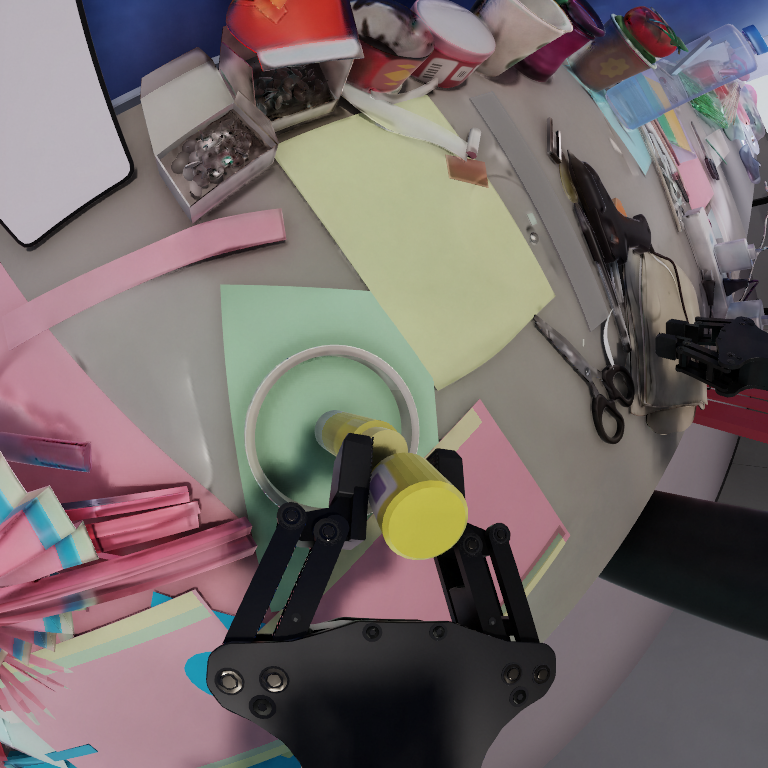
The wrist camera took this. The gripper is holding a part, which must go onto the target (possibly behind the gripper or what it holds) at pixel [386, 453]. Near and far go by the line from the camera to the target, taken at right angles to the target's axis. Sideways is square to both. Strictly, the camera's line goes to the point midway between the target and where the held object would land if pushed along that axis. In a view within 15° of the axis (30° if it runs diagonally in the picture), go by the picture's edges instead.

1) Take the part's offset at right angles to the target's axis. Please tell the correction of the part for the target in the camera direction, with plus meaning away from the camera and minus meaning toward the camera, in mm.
+1.4 mm
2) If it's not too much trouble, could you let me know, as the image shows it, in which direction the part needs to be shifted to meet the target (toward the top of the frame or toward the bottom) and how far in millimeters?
Toward the top of the frame, 7.3 mm
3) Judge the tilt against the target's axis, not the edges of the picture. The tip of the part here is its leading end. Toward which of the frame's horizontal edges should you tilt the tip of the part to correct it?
Toward the bottom edge
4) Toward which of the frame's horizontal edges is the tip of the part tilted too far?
Toward the top edge
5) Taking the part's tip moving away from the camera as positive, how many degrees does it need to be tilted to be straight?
-7°
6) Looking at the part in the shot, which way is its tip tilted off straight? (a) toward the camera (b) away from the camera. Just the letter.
b
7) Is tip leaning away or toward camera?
away
